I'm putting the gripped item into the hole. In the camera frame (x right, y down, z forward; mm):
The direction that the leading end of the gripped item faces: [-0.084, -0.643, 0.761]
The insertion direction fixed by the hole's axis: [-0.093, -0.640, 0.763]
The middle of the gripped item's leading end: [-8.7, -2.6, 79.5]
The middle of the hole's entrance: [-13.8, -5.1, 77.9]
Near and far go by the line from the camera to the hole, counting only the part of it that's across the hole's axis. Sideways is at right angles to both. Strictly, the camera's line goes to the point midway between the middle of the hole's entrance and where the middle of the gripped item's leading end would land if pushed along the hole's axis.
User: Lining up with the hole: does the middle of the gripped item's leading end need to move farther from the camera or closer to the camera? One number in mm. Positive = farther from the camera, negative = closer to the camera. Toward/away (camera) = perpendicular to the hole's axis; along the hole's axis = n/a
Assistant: -2.3
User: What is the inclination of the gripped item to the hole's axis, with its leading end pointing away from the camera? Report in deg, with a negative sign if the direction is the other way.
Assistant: -0.2
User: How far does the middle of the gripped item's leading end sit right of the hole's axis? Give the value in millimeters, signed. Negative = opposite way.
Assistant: +5.4
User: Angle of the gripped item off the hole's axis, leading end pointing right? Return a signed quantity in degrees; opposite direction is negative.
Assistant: +0.5
